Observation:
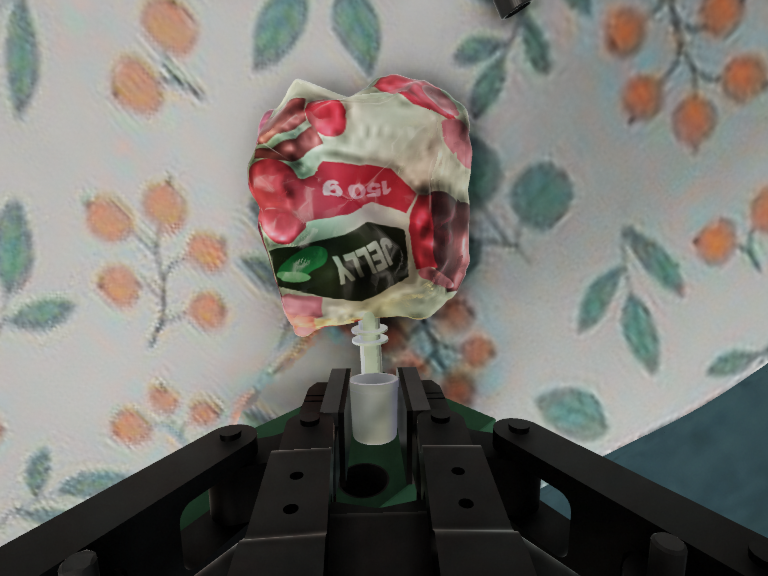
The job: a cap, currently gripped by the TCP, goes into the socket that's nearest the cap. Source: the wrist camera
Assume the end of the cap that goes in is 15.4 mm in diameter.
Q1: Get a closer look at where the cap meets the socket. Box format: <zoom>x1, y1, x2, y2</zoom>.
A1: <zoom>280, 310, 490, 520</zoom>
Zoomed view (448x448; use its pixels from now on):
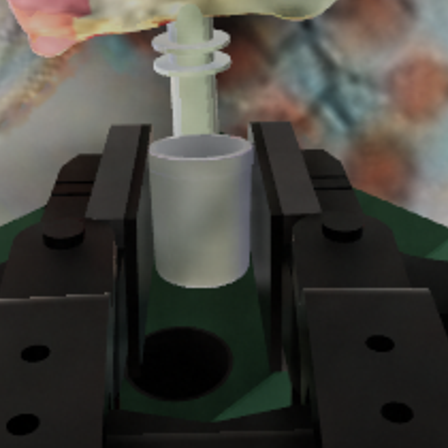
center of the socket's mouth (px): (178, 361)
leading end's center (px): (202, 273)
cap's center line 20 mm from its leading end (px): (199, 146)
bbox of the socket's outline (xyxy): [127, 328, 229, 398]
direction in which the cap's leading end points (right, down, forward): [0.02, 1.00, 0.04]
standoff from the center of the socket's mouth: 14.7 mm
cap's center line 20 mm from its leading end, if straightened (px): (199, 156)
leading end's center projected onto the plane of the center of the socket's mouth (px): (205, 353)

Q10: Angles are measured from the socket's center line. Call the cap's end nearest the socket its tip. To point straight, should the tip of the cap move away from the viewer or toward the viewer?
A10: away

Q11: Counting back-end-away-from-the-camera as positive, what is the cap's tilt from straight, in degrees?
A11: 13 degrees

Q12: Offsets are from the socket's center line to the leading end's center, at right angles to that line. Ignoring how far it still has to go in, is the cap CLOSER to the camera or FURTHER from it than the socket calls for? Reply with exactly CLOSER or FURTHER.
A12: FURTHER

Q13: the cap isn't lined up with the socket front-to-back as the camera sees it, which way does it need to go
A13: forward, toward the camera

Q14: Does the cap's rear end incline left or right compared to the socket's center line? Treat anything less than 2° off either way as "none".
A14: none
